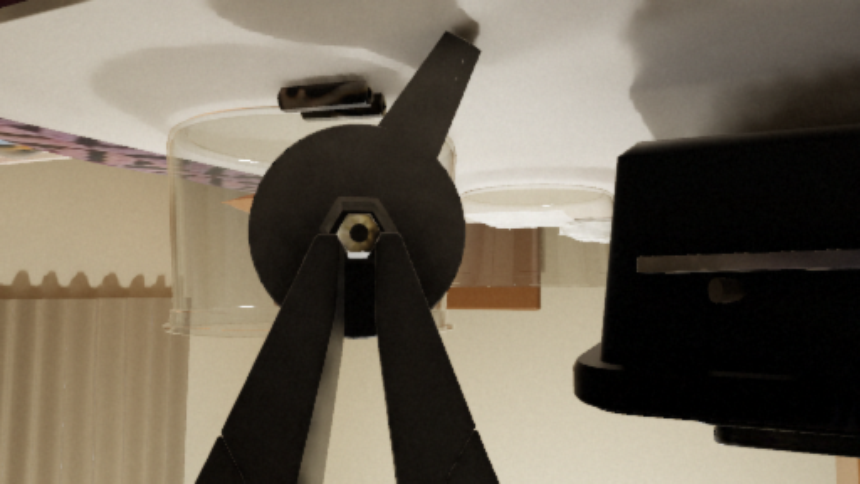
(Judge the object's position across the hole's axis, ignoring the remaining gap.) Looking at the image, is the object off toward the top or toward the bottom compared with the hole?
It's off toward the bottom of the image.
